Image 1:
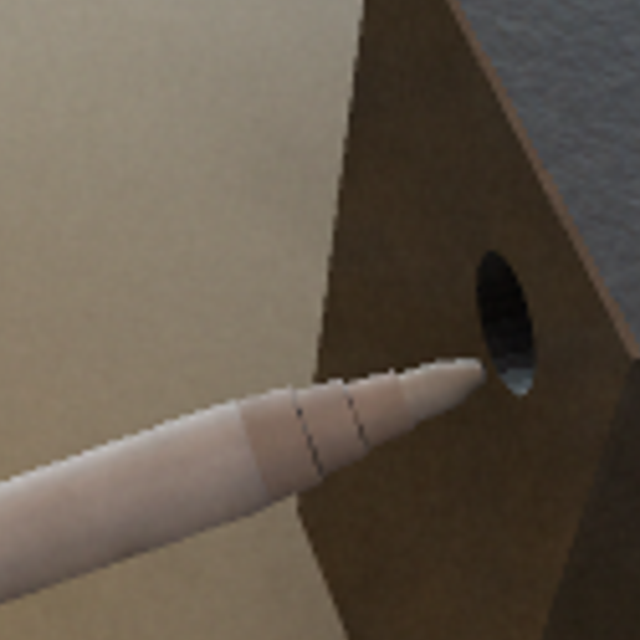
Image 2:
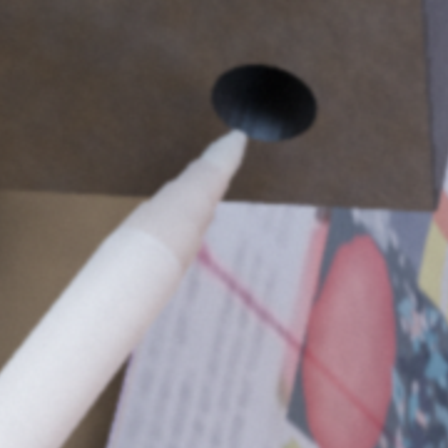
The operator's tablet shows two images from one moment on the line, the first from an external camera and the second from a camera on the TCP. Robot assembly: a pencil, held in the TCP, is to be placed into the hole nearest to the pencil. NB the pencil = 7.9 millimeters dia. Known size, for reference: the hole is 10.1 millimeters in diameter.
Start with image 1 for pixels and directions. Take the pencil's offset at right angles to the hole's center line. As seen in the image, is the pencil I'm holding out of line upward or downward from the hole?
downward

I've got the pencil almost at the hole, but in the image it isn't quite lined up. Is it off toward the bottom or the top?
bottom

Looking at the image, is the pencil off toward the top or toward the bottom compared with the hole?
It's off toward the bottom of the image.

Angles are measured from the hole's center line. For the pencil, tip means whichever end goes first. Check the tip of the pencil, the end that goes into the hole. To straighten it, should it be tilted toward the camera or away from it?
Away from it

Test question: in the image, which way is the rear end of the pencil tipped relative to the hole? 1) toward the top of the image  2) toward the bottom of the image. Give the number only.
2
